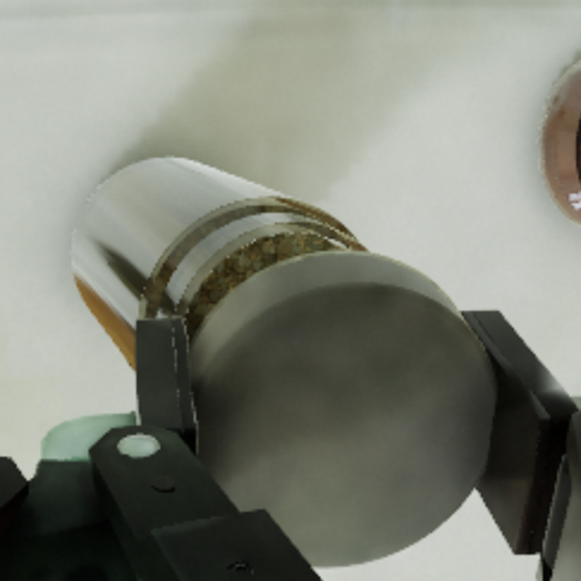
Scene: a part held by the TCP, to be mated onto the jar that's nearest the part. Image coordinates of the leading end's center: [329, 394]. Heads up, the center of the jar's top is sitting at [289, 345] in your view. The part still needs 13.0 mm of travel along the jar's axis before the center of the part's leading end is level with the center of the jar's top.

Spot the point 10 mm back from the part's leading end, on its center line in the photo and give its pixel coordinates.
[342, 425]
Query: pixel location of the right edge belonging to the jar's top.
[403, 337]
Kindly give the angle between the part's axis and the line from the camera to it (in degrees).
29 degrees
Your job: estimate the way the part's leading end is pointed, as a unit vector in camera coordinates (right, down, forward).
[0.00, -0.31, 0.95]
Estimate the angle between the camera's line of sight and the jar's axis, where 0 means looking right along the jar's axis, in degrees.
25 degrees
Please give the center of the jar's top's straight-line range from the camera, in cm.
17.3 cm
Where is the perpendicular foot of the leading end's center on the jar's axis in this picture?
[319, 367]
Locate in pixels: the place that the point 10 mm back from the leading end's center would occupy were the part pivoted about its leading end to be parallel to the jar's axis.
[355, 415]
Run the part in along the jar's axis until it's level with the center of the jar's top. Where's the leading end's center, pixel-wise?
[298, 370]
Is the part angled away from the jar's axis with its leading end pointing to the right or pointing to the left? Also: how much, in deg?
Right, 10 degrees
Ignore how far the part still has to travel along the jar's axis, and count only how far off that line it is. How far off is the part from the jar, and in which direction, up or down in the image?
4.2 mm down
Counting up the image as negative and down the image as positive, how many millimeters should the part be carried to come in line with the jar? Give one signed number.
-4.2 mm
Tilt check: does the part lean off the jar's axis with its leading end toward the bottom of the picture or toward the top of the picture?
Up
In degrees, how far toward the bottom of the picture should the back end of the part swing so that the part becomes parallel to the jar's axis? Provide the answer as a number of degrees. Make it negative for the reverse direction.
-9
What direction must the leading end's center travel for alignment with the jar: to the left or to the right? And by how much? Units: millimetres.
Left, 1.7 mm
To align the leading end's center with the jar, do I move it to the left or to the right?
Left
